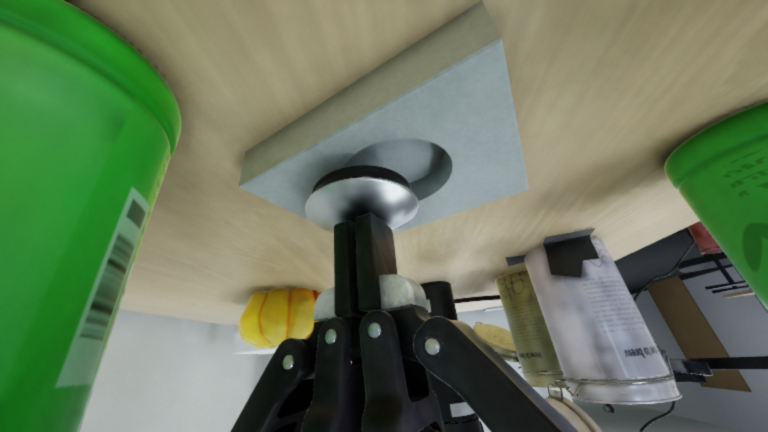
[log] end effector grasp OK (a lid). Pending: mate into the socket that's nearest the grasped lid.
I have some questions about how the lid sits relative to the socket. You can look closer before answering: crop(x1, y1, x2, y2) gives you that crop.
crop(180, 0, 480, 300)
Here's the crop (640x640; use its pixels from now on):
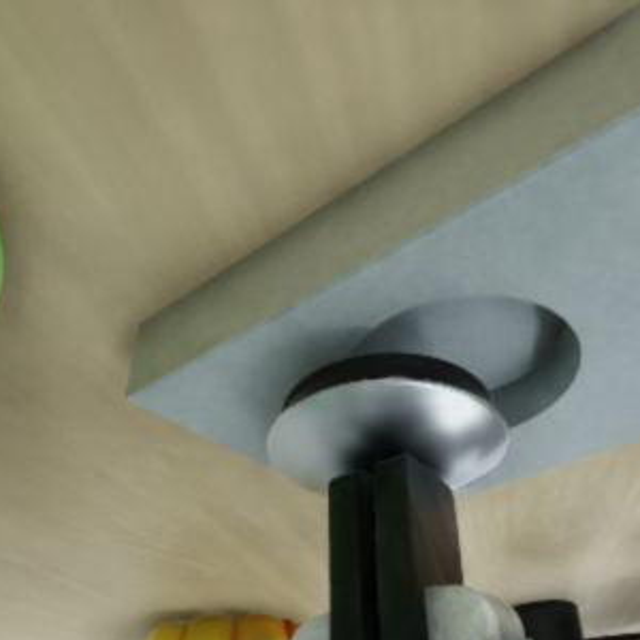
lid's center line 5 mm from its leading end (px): [390, 439]
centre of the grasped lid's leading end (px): [389, 419]
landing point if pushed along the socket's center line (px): [386, 384]
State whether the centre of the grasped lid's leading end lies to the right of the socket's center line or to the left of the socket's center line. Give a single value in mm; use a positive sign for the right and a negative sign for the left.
-17.3
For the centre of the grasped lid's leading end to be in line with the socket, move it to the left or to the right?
right
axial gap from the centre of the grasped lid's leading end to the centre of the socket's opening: 9.5 mm
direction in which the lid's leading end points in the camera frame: [-0.08, -0.87, 0.48]
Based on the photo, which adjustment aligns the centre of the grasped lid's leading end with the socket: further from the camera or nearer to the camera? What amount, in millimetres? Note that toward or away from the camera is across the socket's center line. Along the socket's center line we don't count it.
further, 1.8 mm
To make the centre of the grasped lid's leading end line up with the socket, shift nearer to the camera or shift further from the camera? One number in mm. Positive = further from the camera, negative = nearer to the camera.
1.8
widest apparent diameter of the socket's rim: 240 px
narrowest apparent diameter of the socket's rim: 142 px
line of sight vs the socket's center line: 54°
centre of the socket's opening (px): [462, 380]
